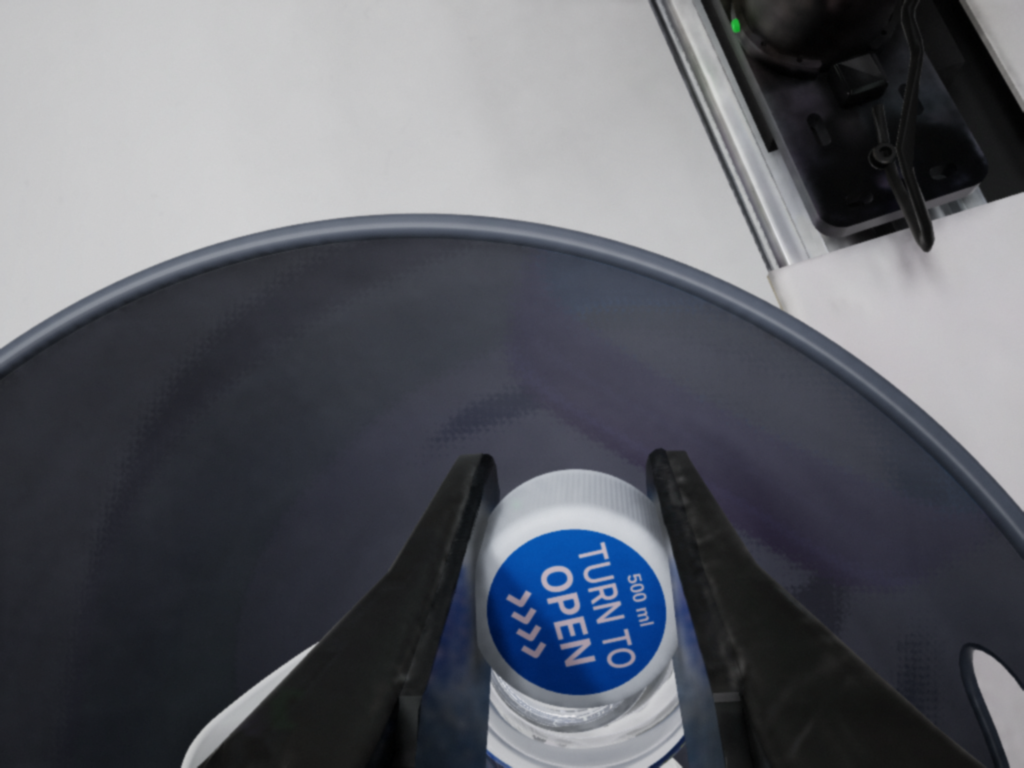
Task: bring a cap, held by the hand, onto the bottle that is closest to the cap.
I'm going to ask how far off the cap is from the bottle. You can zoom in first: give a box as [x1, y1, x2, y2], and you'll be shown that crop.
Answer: [330, 288, 810, 768]
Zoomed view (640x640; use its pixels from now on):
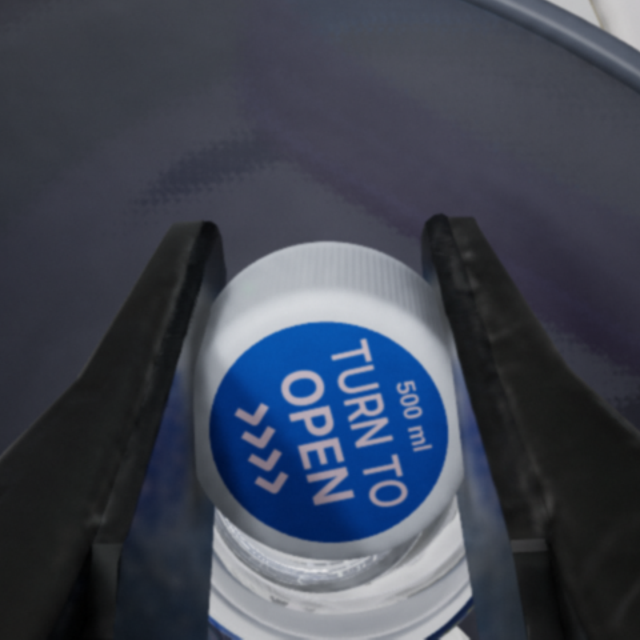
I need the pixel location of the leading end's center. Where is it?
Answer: (328, 369)
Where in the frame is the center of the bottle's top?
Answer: (309, 469)
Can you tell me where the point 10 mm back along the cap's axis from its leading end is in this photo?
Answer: (328, 406)
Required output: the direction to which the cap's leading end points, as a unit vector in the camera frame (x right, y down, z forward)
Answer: [0.08, -0.20, 0.98]
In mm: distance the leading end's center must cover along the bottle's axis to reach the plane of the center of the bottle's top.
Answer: Can't tell exactly when looking along the axis: probably 0 to 13 mm. A side view would help.
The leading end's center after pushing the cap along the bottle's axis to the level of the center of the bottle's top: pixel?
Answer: (332, 375)
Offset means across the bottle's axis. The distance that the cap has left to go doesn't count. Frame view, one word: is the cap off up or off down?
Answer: up
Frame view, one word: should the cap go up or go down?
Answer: down
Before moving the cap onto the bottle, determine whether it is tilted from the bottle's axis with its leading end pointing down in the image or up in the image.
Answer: Up
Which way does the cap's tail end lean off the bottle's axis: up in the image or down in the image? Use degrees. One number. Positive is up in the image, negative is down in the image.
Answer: -27.2
